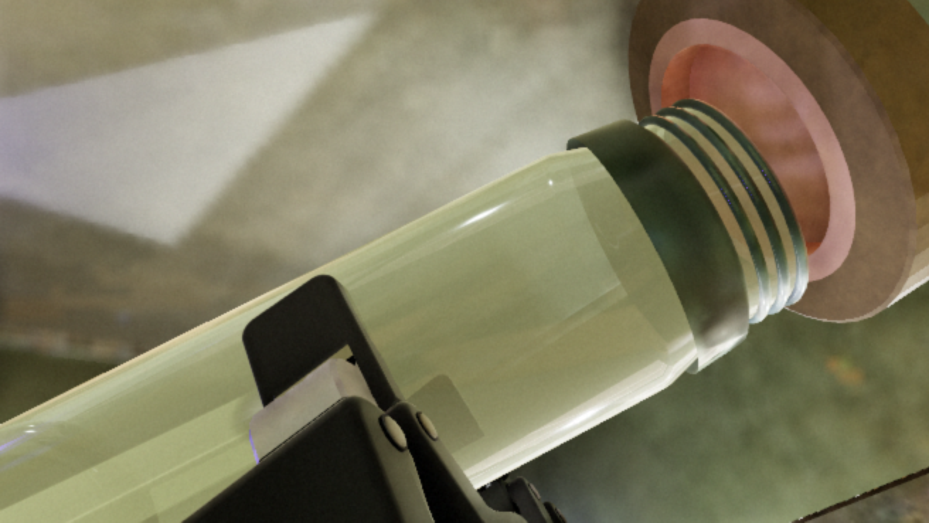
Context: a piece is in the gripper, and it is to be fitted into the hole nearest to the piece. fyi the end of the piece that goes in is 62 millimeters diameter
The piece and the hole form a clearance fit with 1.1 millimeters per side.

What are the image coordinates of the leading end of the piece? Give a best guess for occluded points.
(728, 201)
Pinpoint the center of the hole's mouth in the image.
(731, 157)
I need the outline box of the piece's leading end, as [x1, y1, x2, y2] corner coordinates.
[668, 96, 811, 303]
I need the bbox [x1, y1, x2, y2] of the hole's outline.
[661, 44, 829, 261]
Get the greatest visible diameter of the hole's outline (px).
241 px
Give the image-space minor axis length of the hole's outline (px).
130 px
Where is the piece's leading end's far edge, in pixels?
(695, 217)
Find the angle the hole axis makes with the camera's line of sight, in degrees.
60°
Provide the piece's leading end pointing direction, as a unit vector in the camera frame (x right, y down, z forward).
[0.89, -0.45, 0.07]
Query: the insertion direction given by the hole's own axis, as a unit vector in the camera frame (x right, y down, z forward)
[0.87, -0.47, 0.16]
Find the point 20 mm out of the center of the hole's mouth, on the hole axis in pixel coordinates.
(671, 191)
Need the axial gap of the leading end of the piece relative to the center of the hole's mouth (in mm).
6 mm
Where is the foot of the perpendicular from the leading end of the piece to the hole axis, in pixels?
(713, 167)
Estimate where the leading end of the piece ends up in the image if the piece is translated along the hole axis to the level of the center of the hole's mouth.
(746, 191)
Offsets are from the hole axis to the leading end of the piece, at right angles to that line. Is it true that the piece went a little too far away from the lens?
Yes
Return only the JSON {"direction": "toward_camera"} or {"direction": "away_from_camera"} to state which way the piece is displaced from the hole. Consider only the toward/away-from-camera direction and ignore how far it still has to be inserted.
{"direction": "away_from_camera"}
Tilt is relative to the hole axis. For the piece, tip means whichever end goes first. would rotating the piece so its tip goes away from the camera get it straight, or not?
yes
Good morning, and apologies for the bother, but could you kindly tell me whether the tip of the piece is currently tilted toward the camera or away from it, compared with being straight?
Toward
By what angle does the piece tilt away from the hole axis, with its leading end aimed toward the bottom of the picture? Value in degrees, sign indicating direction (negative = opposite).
3
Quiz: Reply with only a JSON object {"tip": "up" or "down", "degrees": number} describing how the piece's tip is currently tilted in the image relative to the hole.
{"tip": "down", "degrees": 3}
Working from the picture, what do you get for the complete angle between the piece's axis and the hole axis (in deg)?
6°
